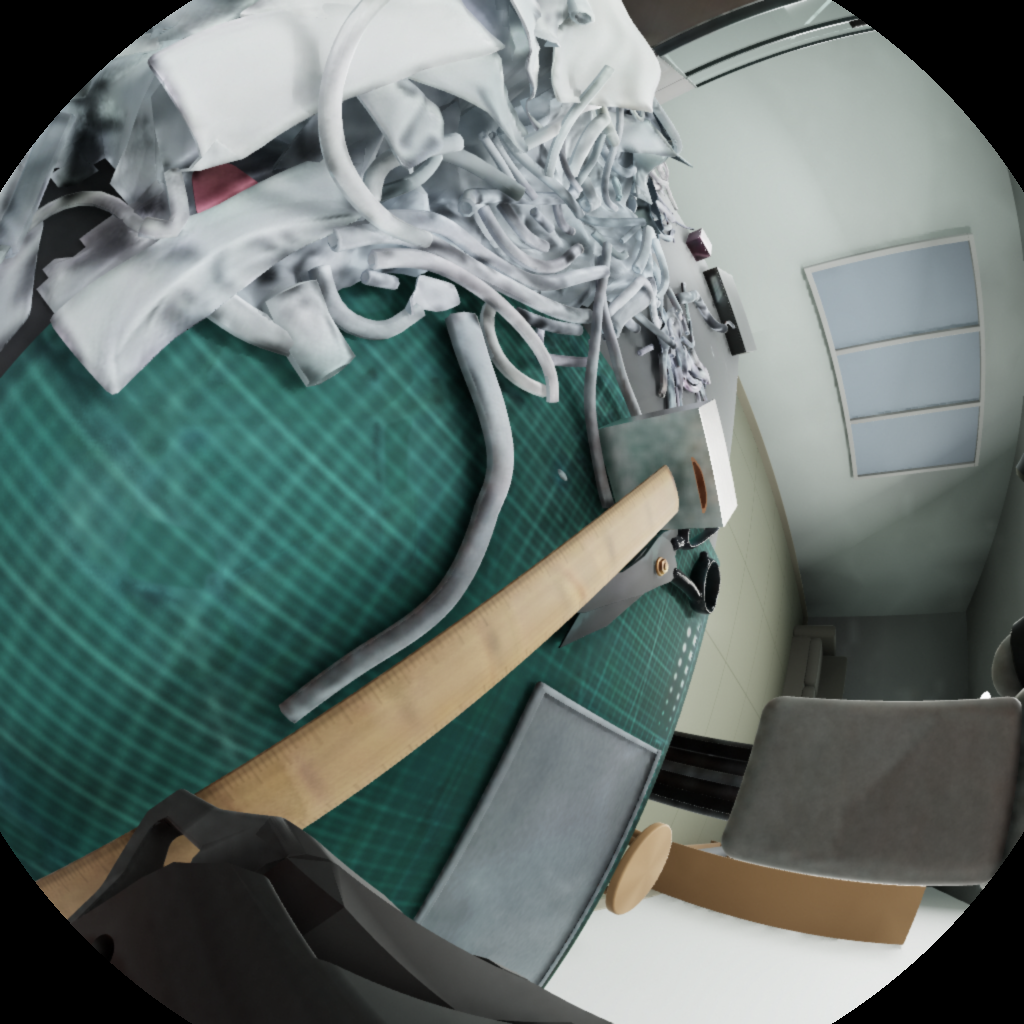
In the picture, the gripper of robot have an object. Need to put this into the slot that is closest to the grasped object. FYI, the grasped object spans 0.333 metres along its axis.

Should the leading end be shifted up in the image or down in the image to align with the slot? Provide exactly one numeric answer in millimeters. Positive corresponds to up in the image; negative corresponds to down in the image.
-1.4

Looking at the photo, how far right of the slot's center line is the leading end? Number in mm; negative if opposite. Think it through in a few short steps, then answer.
Leading end at (673, 488), slot at (701, 485)
Gap along the axis ≈ 18.5 mm
Pushed straight in, it lands at (685, 477)
Its miss has a component of 17.3 px left
Scale that way ≈ 1.72 px/mm
Offset = 17.3 / 1.72 = 10.1 mm
Answer: -10.1

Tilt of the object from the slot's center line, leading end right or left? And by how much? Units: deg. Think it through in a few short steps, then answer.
Leading end at (673, 488)
50 mm back along its center line: (627, 530)
If it were straight, that would be at (631, 526)
The difference has a component of 3.3 px left
At about 2.17 px/mm, that's 3.3 / 2.17 = 1.5 mm
Its tail end leans asin(1.5 / 50) = 2° that way, so its leading end points right
Answer: Right, 2°

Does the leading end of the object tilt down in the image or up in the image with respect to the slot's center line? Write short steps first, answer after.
Leading end at (673, 488)
50 mm back along its center line: (627, 530)
If it were straight, that would be at (631, 526)
The difference has a component of 6.0 px down in the image
At about 2.01 px/mm, that's 6.0 / 2.01 = 3.0 mm
Its tail end leans asin(3.0 / 50) = 3° that way, so its leading end points up in the image
Answer: Up
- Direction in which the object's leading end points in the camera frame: [0.68, -0.41, 0.60]
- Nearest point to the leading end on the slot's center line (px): (690, 496)
